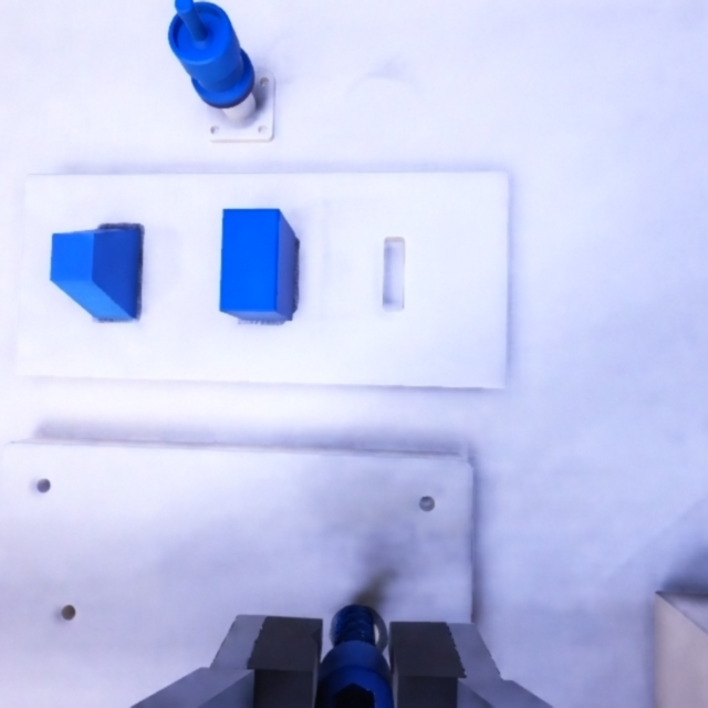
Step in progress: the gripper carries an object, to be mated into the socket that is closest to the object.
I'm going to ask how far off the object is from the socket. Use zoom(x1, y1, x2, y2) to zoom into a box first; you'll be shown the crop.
zoom(300, 508, 500, 708)
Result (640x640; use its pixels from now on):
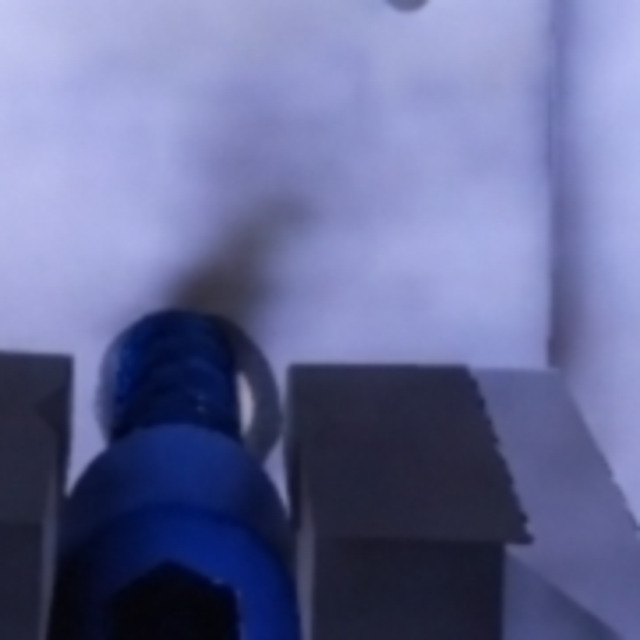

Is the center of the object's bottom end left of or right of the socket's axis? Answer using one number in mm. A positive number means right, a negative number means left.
-1.1

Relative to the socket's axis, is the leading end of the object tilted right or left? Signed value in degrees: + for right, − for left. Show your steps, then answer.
Leading end at (177, 371)
20 mm back along its center line: (174, 545)
If it were straight, that would be at (151, 578)
The difference has a component of 19.7 px right
At about 18.81 px/mm, that's 19.7 / 18.81 = 1.0 mm
Its rear end leans asin(1.0 / 20) = 3° that way, so its leading end points left
Final answer: -3

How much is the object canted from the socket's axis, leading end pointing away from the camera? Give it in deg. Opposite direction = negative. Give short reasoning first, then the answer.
If it were straight, the object would be seen about 29° from end-on
It's seen about 24° from end-on
Its rear end leans 29 - 24 = 5° towards the camera, so its leading end points away from the camera
Final answer: +5

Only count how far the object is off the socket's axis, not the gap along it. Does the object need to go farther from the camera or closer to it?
Farther from the camera, by 3.9 mm.

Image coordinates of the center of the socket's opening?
(188, 406)

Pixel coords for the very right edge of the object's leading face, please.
(237, 379)

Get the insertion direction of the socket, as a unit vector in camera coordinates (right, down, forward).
[0.07, 0.05, 1.00]

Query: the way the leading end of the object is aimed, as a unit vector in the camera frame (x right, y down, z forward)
[0.01, 0.13, 0.99]

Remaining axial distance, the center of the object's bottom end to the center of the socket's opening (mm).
3.0 mm

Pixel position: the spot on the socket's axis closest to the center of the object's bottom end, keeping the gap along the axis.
(186, 432)

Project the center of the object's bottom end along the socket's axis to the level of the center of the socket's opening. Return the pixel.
(180, 346)
